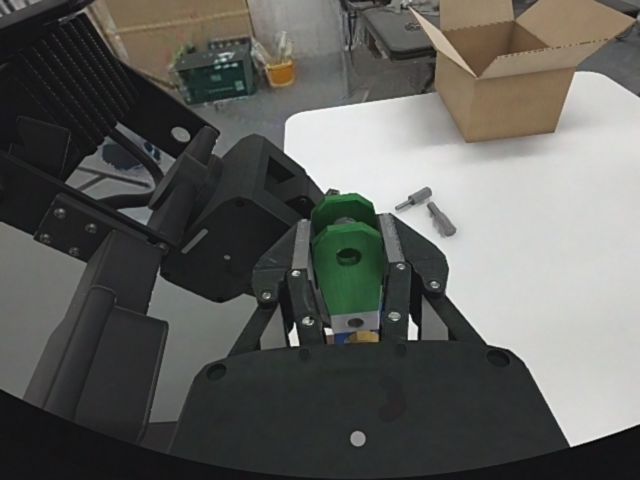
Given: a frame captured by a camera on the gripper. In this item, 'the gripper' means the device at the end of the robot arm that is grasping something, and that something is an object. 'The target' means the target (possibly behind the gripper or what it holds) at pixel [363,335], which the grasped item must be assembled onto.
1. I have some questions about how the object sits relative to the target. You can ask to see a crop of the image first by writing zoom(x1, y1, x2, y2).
zoom(290, 270, 420, 400)
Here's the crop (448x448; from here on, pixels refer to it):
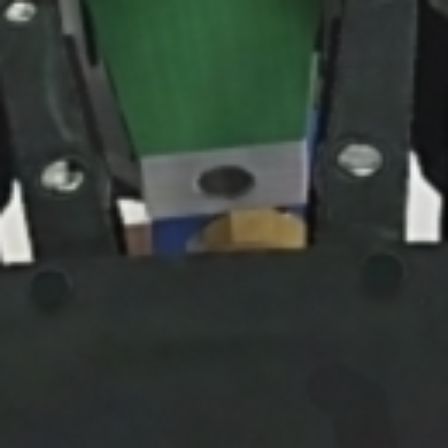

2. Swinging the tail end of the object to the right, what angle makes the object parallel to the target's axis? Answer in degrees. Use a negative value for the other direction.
0
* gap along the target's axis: 26.1 mm
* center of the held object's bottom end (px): [221, 162]
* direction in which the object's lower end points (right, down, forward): [0.12, 0.70, 0.70]

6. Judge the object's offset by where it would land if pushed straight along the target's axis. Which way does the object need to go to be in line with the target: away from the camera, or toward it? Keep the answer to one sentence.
It needs to go away from the camera.
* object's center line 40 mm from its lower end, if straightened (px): [202, 5]
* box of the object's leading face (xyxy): [139, 105, 309, 222]
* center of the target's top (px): [252, 225]
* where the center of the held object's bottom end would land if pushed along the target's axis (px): [231, 244]
